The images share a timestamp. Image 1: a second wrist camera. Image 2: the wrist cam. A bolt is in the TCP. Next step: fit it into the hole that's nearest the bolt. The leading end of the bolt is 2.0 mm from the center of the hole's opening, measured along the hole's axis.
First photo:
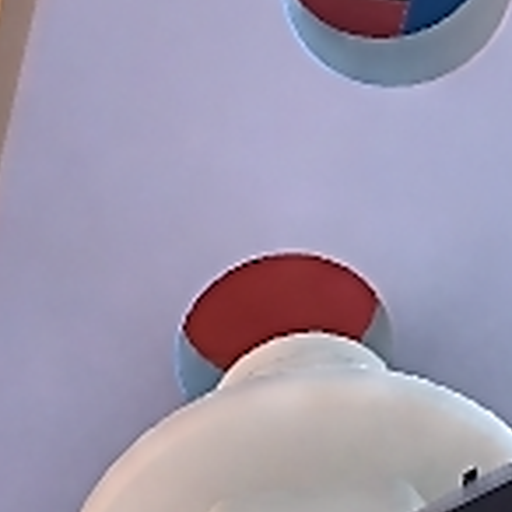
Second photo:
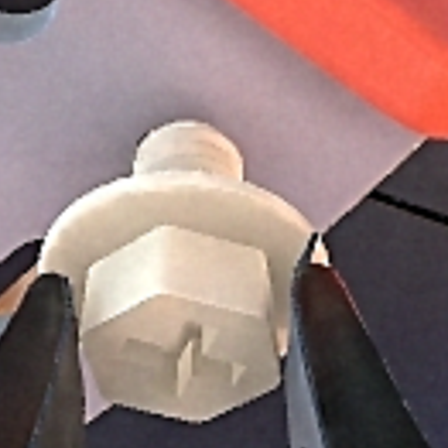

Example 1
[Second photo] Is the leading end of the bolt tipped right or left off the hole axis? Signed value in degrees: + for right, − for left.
-1
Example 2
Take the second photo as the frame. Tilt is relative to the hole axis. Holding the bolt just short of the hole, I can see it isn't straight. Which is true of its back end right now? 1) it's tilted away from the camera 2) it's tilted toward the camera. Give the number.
1
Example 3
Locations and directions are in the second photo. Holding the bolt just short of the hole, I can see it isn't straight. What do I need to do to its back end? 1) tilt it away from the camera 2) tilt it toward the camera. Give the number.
2
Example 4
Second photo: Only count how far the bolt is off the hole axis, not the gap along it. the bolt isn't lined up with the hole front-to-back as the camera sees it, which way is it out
forward, toward the camera
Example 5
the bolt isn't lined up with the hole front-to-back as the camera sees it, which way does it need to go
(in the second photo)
back, away from the camera
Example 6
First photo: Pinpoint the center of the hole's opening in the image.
(285, 351)
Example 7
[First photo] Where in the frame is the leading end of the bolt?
(307, 406)
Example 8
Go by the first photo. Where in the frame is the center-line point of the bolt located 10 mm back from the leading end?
(314, 476)
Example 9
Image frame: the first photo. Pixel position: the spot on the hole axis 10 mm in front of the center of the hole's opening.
(296, 423)
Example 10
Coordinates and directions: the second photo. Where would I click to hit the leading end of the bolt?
(185, 155)
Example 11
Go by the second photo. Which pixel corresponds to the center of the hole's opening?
(184, 169)
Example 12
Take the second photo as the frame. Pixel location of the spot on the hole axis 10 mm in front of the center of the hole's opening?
(181, 211)
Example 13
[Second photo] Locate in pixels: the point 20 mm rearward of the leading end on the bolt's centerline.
(181, 252)
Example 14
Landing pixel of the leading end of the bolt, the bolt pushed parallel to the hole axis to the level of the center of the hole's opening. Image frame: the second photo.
(186, 147)
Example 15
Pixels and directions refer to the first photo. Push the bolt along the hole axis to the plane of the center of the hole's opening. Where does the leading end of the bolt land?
(305, 392)
